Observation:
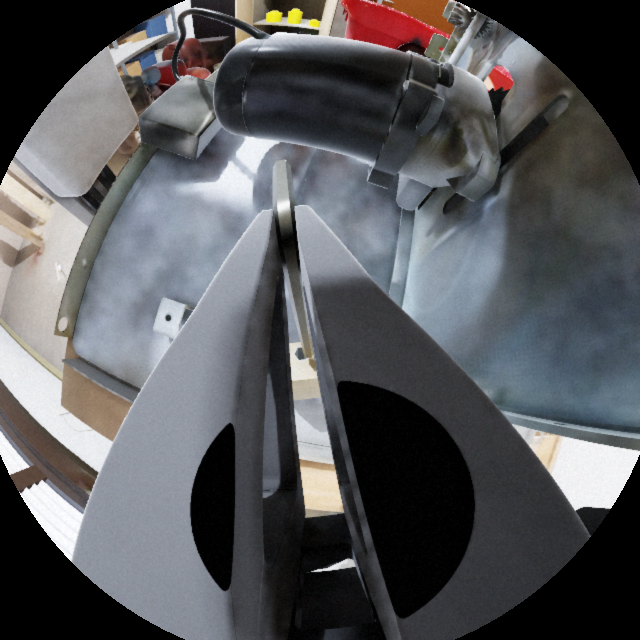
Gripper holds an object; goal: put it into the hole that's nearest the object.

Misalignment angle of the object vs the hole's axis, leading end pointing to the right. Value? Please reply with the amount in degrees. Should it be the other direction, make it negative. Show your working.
Leading end at (308, 353)
50 mm back along its center line: (298, 298)
If it were straight, that would be at (311, 291)
The difference has a component of 12.7 px to the left
At about 3.09 px/mm, that's 12.7 / 3.09 = 4.1 mm
Its tail end leans asin(4.1 / 50) = 5° that way, so its leading end points to the right
Final answer: +5
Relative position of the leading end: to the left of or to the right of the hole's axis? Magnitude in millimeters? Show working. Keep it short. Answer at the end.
Leading end at (308, 353), hole at (301, 353)
Gap along the axis ≈ 7.2 mm
Pushed straight in, it lands at (308, 358)
Its miss has a component of 6.9 px to the right
Scale that way ≈ 1.86 px/mm
Offset = 6.9 / 1.86 = 3.7 mm
Final answer: 3.7 mm right
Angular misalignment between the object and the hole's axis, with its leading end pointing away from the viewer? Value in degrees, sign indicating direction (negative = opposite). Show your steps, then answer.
Leading end at (308, 353)
50 mm back along its center line: (298, 298)
If it were straight, that would be at (311, 291)
The difference has a component of 6.9 px toward the viewer
At about 2.45 px/mm, that's 6.9 / 2.45 = 2.8 mm
Its tail end leans asin(2.8 / 50) = 3° that way, so its leading end points away from the viewer
Final answer: +3
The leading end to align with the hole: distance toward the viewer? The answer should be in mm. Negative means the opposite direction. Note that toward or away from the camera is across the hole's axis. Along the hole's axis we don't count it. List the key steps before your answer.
Leading end at (308, 353), hole at (301, 353)
Gap along the axis ≈ 7.2 mm
Pushed straight in, it lands at (308, 358)
Its miss has a component of 5.3 px toward the viewer
Scale that way ≈ 1.71 px/mm
Offset = 5.3 / 1.71 = 3.1 mm
Final answer: -3.1
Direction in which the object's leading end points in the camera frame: [0.02, 0.47, 0.88]
